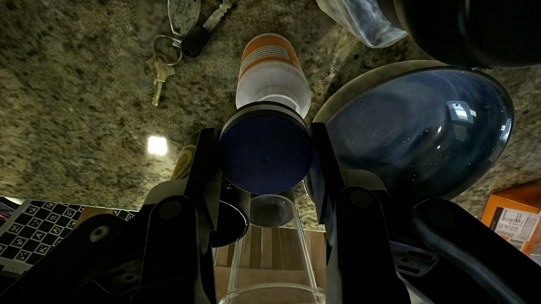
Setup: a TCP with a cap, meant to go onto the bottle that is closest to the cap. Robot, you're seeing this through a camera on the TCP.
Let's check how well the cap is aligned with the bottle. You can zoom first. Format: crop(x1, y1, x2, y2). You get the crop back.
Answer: crop(150, 40, 340, 230)
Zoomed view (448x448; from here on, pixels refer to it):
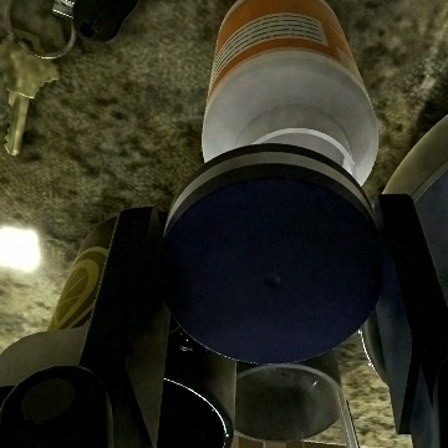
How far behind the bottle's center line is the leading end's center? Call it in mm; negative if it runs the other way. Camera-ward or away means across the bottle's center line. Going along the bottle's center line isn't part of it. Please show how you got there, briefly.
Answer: Leading end at [271, 242], bottle at [294, 185]
Gap along the axis ≈ 35.9 mm
Pushed straight on, it lands at [267, 153]
Its miss has a component of 34.9 px toward the viewer
Scale that way ≈ 3.55 px/mm
Offset = 34.9 / 3.55 = 9.8 mm
So: -9.8
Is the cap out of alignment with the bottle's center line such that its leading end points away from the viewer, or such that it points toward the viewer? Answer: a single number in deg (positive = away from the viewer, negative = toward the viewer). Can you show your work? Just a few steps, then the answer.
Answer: Leading end at [271, 242]
10 mm back along its center line: [272, 270]
If it were straight, that would be at [272, 275]
The difference has a component of 4.7 px toward the viewer
At about 4.3 px/mm, that's 4.7 / 4.3 = 1.1 mm
Its rear end leans asin(1.1 / 10) = 6° that way, so its leading end points away from the viewer
So: 6
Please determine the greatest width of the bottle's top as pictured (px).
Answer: 126 px
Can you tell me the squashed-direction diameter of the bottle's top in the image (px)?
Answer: 108 px
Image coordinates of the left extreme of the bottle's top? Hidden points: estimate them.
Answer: [231, 190]
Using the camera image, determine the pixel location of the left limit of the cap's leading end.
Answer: [167, 249]
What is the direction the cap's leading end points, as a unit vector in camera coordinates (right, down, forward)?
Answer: [-0.04, -0.54, 0.84]
